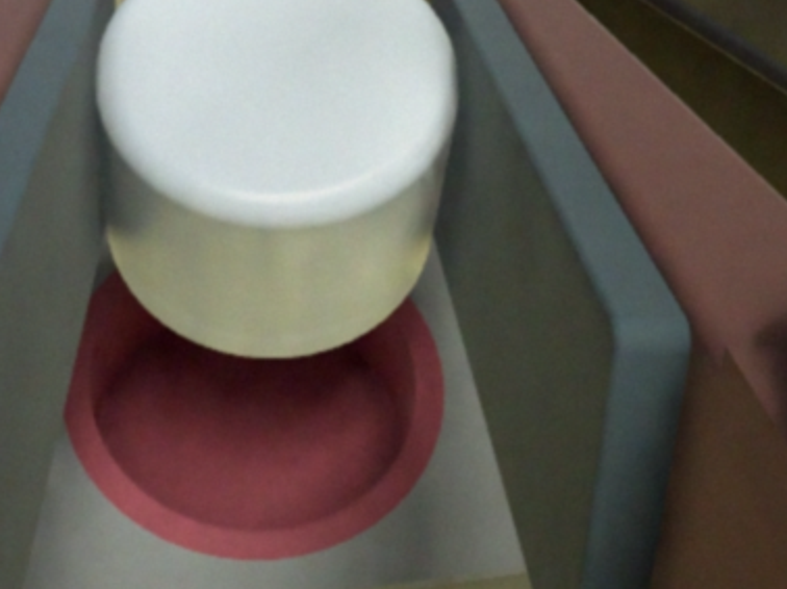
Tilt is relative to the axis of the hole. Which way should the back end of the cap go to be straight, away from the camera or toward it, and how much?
Away from the camera, 4.4 degrees.
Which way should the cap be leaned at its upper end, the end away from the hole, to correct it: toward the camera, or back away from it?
Back away from it
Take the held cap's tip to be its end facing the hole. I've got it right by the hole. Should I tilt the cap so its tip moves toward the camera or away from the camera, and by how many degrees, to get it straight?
Tip toward the camera, 4.4°
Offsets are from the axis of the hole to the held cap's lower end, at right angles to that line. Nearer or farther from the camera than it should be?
farther
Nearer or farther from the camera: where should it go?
nearer
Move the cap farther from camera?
No
